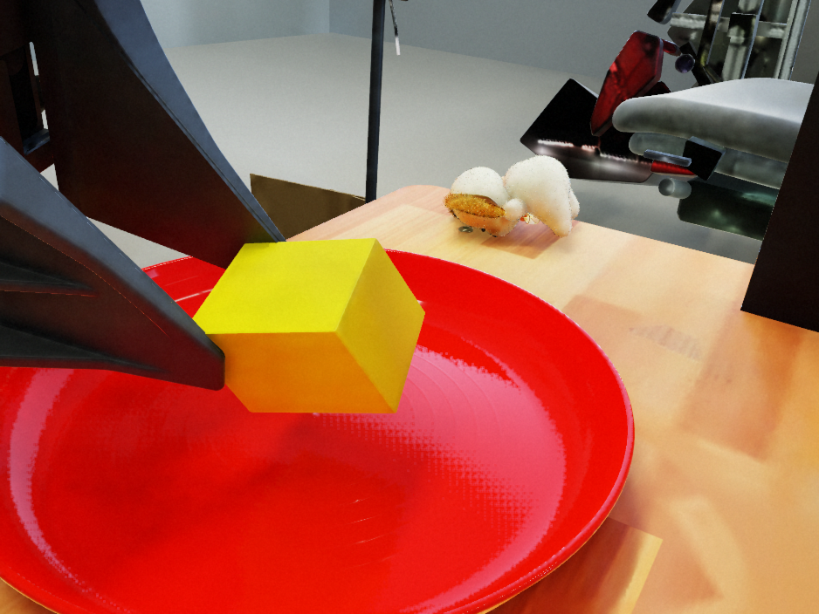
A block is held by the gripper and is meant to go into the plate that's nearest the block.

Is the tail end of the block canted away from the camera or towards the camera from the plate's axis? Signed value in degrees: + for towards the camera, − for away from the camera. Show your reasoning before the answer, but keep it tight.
If it were straight, the block would be seen about 58° from end-on
It's seen about 52° from end-on
Its tail end leans 58 - 52 = 6° towards the camera, so its lower end points away from the camera
=> +6
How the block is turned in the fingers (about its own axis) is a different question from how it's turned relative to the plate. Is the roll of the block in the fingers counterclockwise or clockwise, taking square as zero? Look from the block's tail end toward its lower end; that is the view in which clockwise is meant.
Counterclockwise
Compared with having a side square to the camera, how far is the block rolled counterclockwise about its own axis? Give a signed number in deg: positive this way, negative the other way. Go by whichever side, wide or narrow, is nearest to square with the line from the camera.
-26
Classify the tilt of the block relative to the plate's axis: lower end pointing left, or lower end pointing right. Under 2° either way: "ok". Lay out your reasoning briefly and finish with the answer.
Lower end at (342, 360)
20 mm back along its center line: (324, 301)
If it were straight, that would be at (343, 294)
The difference has a component of 18.7 px left
At about 3.93 px/mm, that's 18.7 / 3.93 = 4.8 mm
Its tail end leans asin(4.8 / 20) = 14° that way, so its lower end points right
=> Right
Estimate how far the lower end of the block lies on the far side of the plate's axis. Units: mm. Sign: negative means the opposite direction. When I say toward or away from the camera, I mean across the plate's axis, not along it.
-12.0
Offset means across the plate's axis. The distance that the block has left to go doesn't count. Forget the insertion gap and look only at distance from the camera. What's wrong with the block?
Too close to the camera.
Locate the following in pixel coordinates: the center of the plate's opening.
(314, 369)
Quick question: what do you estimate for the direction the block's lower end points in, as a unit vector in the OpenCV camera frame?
[0.15, 0.82, 0.56]
